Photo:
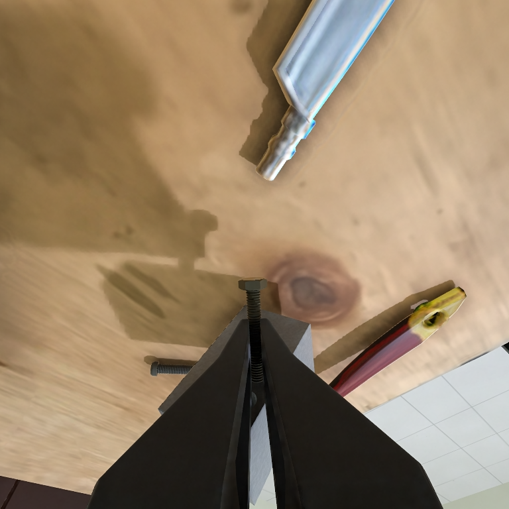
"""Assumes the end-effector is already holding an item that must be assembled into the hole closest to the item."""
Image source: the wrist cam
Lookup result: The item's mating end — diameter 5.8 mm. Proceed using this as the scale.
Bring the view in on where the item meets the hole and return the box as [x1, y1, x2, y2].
[190, 290, 320, 420]
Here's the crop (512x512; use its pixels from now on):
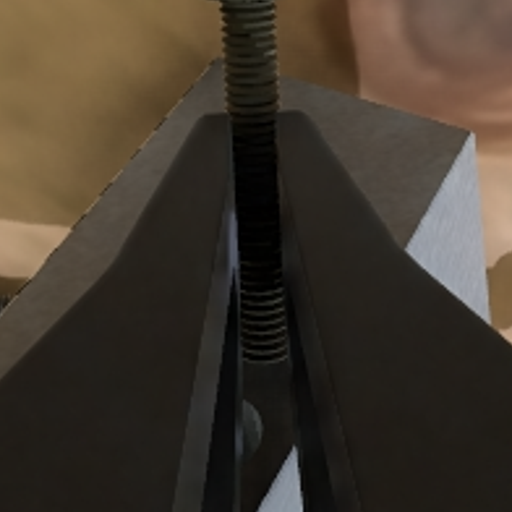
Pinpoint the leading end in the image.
(264, 352)
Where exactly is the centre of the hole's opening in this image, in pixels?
(222, 433)
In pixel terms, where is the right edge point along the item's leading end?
(292, 348)
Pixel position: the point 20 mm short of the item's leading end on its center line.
(255, 159)
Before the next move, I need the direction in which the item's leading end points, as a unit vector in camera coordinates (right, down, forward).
[0.05, 1.00, 0.04]
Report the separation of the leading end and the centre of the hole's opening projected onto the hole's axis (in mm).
2.6
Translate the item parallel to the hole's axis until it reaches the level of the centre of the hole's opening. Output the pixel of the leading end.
(268, 367)
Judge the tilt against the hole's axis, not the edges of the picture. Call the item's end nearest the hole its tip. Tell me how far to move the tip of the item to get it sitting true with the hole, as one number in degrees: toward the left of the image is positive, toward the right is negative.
-12°
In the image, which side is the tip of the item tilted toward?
Left
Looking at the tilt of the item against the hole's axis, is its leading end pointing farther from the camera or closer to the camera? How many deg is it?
27° closer
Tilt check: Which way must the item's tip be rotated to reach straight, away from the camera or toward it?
The tip must be rotated 27° away from the camera.
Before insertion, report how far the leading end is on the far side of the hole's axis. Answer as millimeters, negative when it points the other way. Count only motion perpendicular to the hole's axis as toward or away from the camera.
5.4
